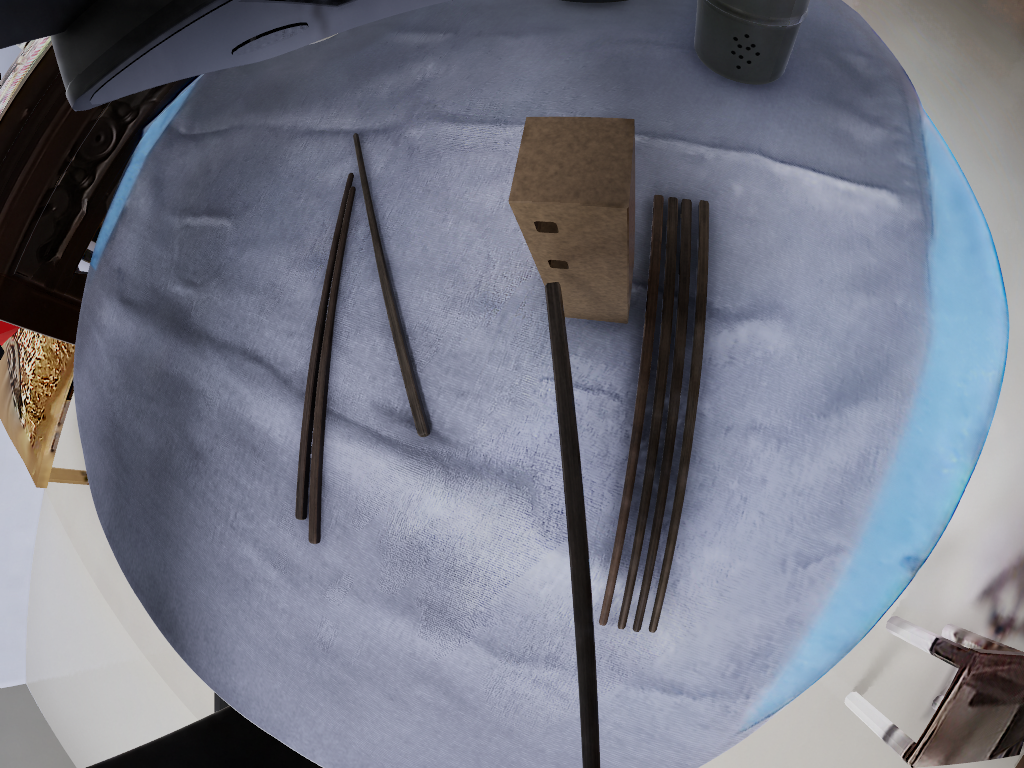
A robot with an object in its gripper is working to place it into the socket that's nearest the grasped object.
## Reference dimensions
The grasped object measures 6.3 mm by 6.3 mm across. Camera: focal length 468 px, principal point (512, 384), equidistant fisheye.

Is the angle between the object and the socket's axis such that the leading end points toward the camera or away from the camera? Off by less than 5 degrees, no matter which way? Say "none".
away
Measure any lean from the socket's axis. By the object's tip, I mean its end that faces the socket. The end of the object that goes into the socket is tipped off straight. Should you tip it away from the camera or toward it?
toward
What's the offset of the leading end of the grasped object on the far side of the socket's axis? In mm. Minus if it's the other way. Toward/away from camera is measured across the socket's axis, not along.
-8.1
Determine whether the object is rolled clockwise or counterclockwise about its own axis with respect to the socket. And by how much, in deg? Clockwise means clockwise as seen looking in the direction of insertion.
Hard to tell from this view: somewhere between 12 degrees clockwise and 18 degrees counterclockwise. A closer look or another angle would help.
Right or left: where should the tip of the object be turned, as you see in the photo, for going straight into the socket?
right
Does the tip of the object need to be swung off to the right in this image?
Yes.
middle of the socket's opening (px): (558, 264)
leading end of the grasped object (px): (552, 285)
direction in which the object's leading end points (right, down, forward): [-0.04, -0.89, 0.45]
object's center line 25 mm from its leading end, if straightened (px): (543, 344)
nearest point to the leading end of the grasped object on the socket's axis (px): (554, 292)
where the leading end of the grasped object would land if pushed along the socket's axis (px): (557, 256)
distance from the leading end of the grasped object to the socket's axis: 8.2 mm
